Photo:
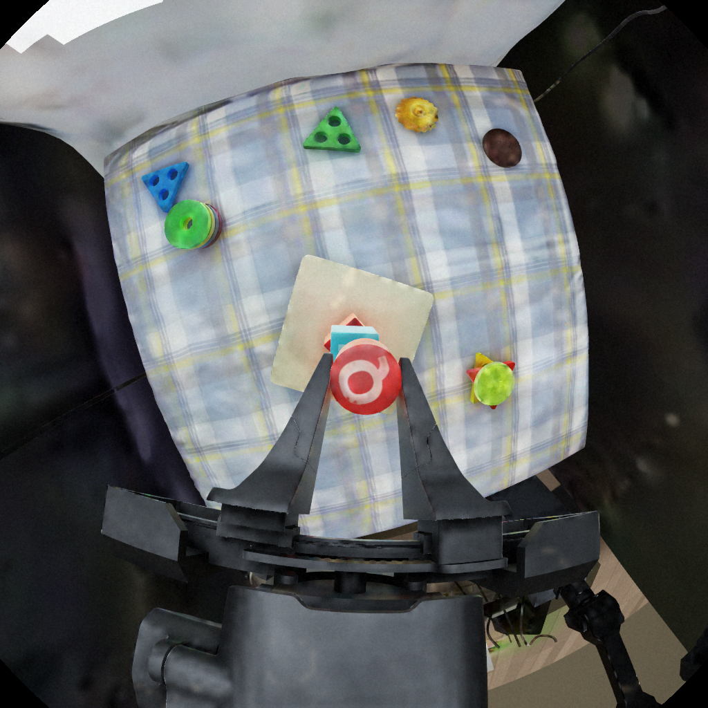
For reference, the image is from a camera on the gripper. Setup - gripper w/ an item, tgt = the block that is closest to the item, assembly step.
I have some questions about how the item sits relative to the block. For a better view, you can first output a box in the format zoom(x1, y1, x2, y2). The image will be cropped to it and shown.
zoom(310, 290, 420, 400)
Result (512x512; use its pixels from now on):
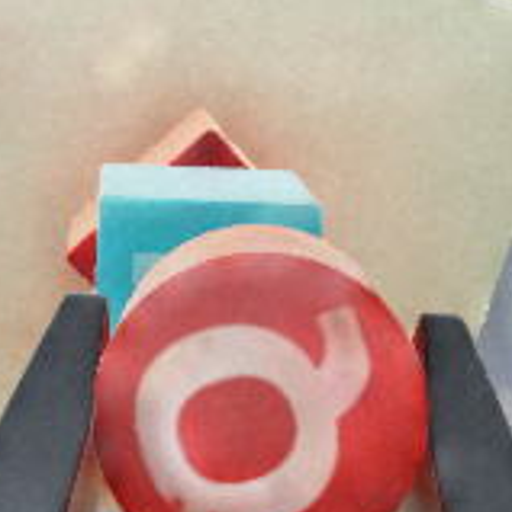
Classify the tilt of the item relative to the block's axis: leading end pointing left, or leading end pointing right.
right
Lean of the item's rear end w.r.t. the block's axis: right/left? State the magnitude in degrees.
4° left
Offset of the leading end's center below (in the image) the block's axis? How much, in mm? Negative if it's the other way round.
-2.2
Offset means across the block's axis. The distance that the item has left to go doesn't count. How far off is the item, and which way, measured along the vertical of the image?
2.2 mm toward the top
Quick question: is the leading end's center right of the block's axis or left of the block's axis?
right
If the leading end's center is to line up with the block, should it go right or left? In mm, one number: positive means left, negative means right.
3.3
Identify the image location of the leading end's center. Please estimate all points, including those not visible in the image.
(255, 363)
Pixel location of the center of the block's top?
(206, 311)
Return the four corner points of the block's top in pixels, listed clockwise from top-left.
(97, 195), (326, 204), (310, 422), (89, 415)
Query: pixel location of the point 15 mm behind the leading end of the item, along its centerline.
(258, 391)
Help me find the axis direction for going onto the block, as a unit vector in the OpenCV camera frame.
[-0.06, -0.23, 0.97]
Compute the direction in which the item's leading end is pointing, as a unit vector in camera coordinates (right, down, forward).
[0.02, -0.14, 0.99]
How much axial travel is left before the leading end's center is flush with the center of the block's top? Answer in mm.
Unclear from nearly end-on: probably 16 to 36 mm. A side view would settle it.
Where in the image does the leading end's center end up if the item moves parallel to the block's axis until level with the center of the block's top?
(232, 294)
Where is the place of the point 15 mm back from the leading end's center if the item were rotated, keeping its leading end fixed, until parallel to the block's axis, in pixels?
(270, 405)
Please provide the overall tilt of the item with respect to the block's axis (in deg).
7
